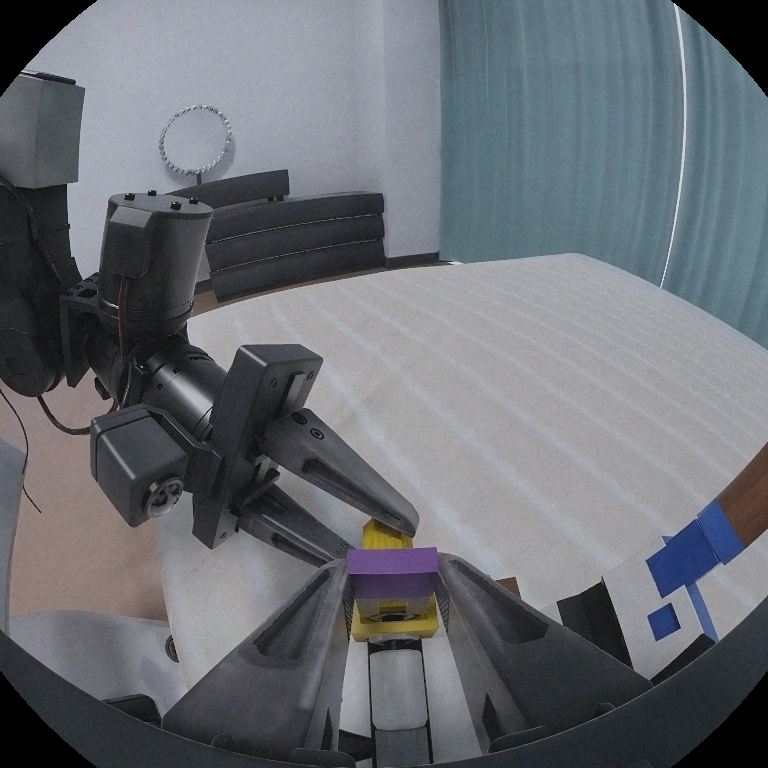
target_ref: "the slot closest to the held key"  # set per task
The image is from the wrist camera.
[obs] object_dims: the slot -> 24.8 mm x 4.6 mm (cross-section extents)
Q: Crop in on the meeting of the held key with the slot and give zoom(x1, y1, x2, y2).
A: zoom(340, 520, 470, 650)
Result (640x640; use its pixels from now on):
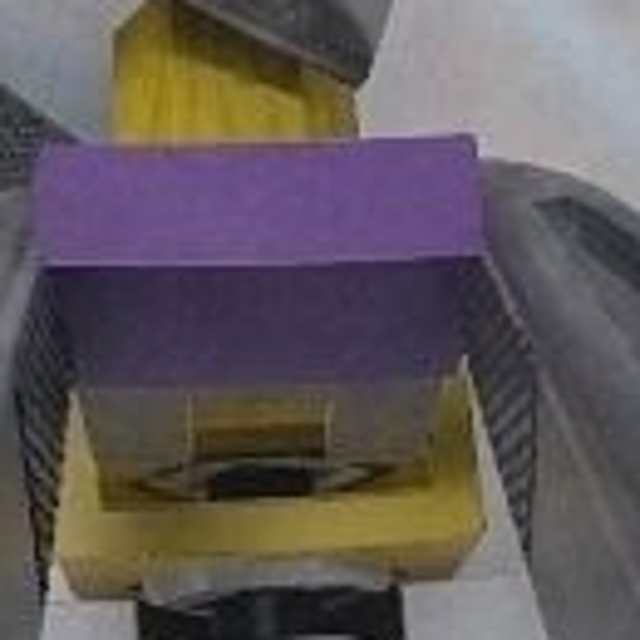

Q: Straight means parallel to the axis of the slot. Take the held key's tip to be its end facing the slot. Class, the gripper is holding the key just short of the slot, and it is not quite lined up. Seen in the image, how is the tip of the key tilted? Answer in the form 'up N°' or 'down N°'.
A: down 4.7°

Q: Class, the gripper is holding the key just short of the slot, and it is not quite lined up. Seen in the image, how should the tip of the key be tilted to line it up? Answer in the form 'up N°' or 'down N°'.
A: up 4.7°

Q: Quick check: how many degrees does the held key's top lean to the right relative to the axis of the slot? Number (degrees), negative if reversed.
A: -0.6

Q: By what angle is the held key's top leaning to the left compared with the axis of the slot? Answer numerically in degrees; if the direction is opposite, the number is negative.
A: 0.6

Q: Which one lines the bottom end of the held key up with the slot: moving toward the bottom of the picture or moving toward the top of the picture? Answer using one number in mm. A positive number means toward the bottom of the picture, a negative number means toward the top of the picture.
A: 0

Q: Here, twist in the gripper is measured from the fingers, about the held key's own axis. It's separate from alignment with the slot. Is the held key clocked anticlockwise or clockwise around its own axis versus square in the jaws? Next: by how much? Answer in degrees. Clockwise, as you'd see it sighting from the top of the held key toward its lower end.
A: 1.8° clockwise

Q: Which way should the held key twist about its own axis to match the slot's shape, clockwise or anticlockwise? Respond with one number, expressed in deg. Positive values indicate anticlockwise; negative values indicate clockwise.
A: 2.1

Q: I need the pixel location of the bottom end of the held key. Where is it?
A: (259, 454)

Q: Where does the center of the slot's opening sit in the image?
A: (265, 465)

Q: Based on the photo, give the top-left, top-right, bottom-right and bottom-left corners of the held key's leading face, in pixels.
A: (107, 439), (410, 432), (413, 463), (106, 471)

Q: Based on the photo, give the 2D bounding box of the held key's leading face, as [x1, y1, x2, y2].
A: [106, 432, 413, 471]

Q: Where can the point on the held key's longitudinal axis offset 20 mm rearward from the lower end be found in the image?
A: (259, 357)

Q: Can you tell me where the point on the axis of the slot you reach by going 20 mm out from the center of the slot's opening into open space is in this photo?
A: (269, 395)

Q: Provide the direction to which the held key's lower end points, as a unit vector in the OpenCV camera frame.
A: [0.02, 0.86, 0.52]

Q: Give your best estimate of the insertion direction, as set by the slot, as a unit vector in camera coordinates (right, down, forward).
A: [0.01, 0.81, 0.59]

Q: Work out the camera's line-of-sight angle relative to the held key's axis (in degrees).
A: 19.3

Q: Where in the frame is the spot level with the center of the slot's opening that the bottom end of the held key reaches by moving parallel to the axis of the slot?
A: (259, 462)
